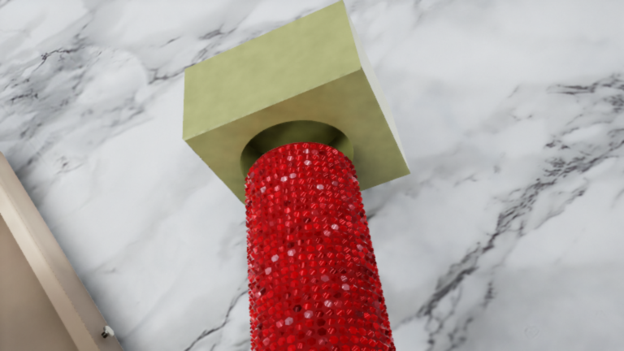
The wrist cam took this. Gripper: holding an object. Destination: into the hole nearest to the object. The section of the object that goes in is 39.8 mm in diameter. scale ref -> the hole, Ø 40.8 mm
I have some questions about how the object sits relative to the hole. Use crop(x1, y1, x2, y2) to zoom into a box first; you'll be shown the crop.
crop(130, 31, 450, 351)
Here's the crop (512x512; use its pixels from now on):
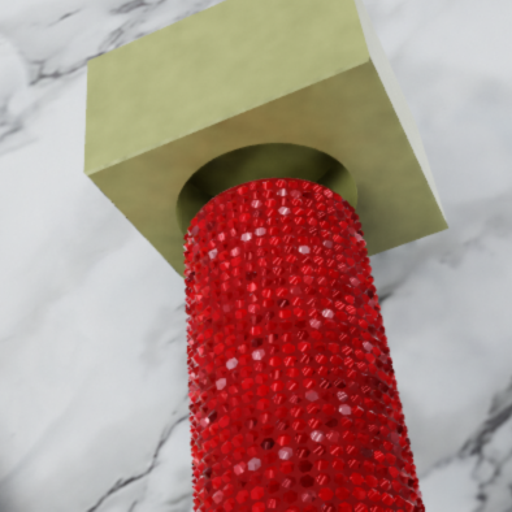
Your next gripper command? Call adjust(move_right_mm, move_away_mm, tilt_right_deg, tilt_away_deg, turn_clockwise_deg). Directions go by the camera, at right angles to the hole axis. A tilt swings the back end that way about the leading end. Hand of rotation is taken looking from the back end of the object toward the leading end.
adjust(-0.2, -2.2, 1, 1, 0)
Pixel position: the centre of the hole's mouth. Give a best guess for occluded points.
(267, 208)
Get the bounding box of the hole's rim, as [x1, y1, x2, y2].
[176, 143, 357, 264]
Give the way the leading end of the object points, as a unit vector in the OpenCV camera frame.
[-0.11, -0.76, 0.64]
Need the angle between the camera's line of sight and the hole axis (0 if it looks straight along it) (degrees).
49
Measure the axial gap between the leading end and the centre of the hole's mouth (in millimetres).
5.4
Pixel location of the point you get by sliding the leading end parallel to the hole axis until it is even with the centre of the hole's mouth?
(269, 214)
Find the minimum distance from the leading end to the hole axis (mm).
2.2
